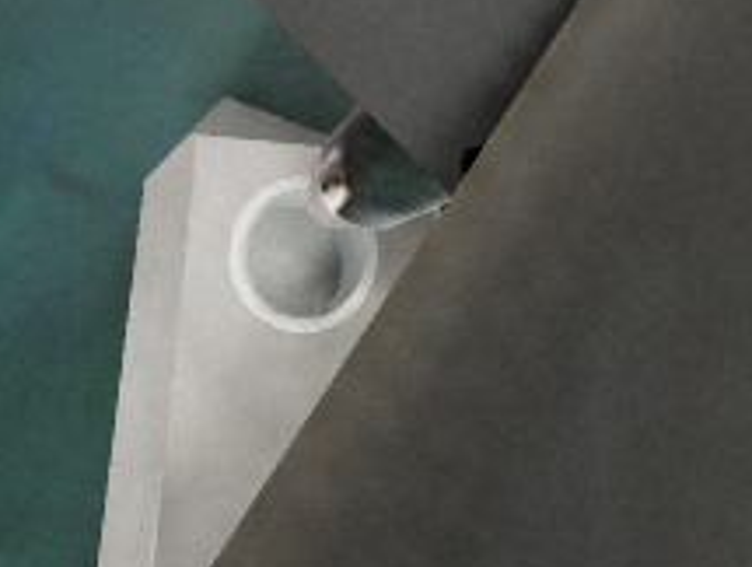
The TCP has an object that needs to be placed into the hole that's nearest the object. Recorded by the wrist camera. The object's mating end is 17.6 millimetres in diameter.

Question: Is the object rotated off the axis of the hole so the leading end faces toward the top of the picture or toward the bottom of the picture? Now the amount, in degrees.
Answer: 9.4° down
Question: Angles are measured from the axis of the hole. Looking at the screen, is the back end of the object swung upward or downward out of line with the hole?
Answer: upward
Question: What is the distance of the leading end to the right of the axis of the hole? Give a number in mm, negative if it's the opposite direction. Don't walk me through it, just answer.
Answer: 1.6
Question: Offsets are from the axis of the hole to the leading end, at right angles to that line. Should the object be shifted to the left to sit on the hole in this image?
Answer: Yes
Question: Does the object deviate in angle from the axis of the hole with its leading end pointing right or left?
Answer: Left
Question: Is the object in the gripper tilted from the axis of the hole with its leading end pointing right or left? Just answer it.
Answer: Left
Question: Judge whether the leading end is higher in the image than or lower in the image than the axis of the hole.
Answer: Higher
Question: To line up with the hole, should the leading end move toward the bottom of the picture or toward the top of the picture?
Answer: Down
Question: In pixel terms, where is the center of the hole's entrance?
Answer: (305, 252)
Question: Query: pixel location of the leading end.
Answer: (330, 201)
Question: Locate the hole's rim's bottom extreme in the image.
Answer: (294, 319)
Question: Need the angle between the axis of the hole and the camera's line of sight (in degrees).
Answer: 24.2
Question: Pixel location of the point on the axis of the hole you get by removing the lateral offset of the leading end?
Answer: (313, 247)
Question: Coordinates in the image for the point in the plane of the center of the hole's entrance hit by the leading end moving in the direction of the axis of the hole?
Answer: (323, 206)
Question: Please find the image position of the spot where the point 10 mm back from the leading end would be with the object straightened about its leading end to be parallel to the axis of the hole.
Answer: (354, 184)
